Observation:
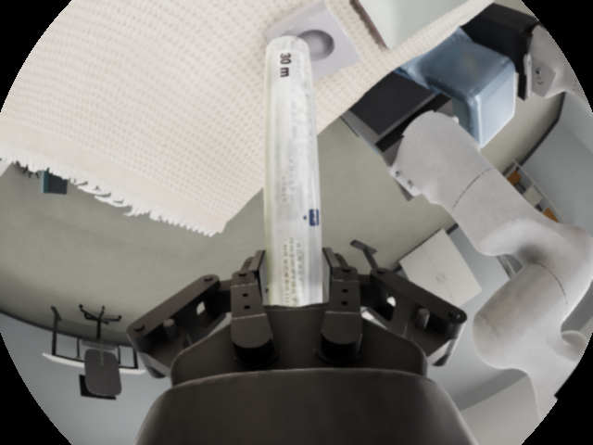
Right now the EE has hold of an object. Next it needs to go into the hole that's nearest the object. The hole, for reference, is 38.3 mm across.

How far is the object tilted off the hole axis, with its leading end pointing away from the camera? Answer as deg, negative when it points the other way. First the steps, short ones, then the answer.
If it were straight, the object would be seen about 33° from end-on
It's seen about 45° from end-on
Its rear end leans 45 - 33 = 12° away from the camera, so its leading end points towards the camera
Answer: -12
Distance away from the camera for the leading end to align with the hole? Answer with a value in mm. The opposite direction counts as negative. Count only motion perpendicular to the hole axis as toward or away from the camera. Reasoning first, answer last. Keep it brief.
Leading end at (287, 49), hole at (313, 46)
Gap along the axis ≈ 10.5 mm
Pushed straight in, it lands at (287, 43)
Its miss has a component of 5.2 px towards the camera
Scale that way ≈ 0.84 px/mm
Offset = 5.2 / 0.84 = 6.2 mm
Answer: 6.2
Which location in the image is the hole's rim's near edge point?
(312, 29)
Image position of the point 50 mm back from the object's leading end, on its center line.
(288, 93)
